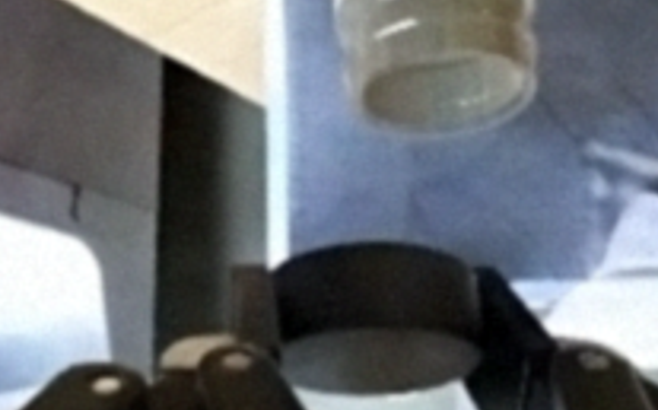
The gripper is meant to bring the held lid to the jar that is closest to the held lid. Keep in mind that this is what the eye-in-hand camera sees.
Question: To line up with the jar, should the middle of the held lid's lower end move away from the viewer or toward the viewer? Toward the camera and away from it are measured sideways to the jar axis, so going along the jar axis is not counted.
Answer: toward
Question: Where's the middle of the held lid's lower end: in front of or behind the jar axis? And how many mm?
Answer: behind, 8.2 mm
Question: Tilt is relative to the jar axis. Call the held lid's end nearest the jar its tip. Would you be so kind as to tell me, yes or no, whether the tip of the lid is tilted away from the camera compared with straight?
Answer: Yes
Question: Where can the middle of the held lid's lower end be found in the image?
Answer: (367, 287)
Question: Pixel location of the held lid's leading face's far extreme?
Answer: (374, 325)
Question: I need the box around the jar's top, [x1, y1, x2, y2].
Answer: [348, 51, 536, 139]
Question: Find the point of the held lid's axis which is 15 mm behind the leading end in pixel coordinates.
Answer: (371, 361)
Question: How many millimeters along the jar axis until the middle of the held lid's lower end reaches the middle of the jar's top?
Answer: 35.3 mm
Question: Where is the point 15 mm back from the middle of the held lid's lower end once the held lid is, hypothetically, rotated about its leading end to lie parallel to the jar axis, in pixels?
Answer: (371, 364)
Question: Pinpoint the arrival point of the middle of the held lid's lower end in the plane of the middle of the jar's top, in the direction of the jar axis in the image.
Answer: (358, 125)
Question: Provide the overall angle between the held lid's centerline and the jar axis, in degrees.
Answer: 8 degrees
